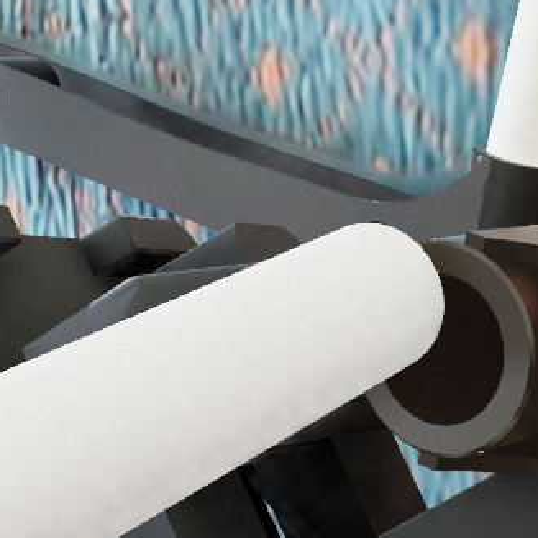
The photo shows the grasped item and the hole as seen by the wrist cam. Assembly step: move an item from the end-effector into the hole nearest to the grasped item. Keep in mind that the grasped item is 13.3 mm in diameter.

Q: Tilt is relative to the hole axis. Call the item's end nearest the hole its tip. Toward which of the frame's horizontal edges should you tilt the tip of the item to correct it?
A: Toward the bottom edge
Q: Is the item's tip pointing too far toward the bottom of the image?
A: No
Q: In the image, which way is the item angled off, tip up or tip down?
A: Tip up
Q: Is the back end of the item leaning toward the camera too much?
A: Yes
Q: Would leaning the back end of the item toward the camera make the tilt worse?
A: Yes
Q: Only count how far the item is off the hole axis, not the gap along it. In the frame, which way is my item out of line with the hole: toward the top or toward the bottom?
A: top
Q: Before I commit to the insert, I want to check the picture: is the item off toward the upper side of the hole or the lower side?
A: It's off toward the upper side in the picture.
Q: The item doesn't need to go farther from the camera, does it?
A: No, it doesn't.
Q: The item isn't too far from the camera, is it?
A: Yes, it is.
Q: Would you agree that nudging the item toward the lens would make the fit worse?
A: No
